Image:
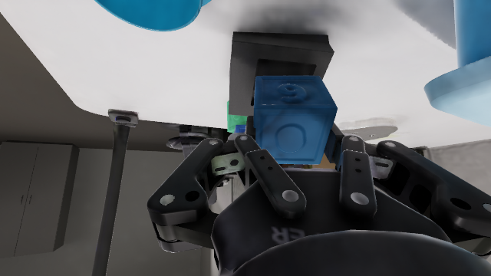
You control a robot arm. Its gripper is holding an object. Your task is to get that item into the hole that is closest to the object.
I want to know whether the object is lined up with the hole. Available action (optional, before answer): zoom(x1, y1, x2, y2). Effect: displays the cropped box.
zoom(210, 10, 360, 160)
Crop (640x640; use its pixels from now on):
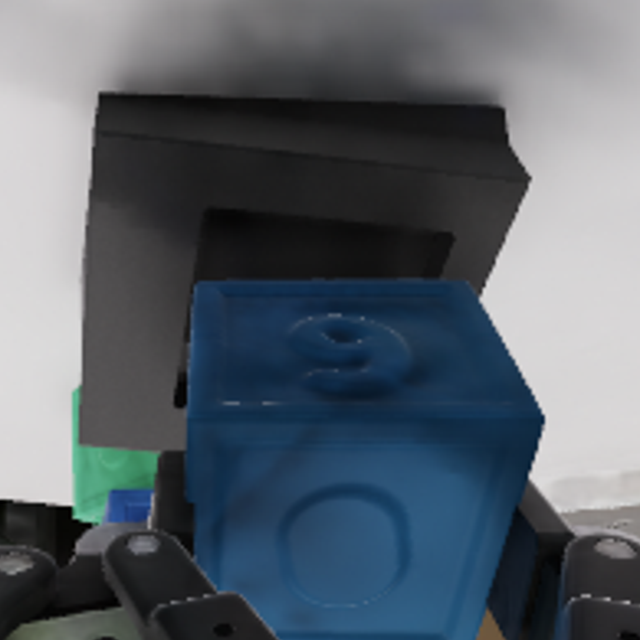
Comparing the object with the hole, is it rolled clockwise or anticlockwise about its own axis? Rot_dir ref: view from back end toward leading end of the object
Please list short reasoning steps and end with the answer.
Across its leading end, its midline runs from (191, 394) to (443, 396)
Matched to the hole, that would run from (193, 380) to (439, 410)
So it's rolled about 8° anticlockwise
=> Anticlockwise
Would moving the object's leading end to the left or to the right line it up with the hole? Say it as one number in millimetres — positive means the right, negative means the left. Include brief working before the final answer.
Leading end at (316, 395), hole at (301, 328)
Gap along the axis ≈ 27.0 mm
Pushed straight in, it lands at (304, 327)
Its miss has a component of 2.5 px to the right
Scale that way ≈ 4.23 px/mm
Offset = 2.5 / 4.23 = 0.6 mm
=> -0.6
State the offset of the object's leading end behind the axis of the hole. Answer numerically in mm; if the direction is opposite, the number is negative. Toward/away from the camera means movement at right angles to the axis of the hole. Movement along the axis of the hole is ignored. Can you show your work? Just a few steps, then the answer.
Leading end at (316, 395), hole at (301, 328)
Gap along the axis ≈ 27.0 mm
Pushed straight in, it lands at (304, 327)
Its miss has a component of 0.6 px toward the viewer
Scale that way ≈ 3.49 px/mm
Offset = 0.6 / 3.49 = 0.2 mm
=> -0.2
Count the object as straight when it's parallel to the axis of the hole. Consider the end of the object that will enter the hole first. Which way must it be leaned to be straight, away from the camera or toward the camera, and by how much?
Toward the camera, 8°
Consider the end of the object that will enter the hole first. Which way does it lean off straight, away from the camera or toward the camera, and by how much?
Away from the camera, 8°
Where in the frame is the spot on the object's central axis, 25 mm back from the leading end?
(328, 458)
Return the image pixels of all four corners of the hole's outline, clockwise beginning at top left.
(203, 205), (457, 232), (381, 427), (172, 408)
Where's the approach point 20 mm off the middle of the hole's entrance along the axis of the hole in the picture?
(310, 378)
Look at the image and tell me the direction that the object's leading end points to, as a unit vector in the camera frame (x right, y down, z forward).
[0.06, -0.64, 0.77]
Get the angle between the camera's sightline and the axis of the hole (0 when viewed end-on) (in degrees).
34
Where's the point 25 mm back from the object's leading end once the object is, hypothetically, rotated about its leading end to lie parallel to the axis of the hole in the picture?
(330, 472)
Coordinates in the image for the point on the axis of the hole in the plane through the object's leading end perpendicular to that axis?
(314, 396)
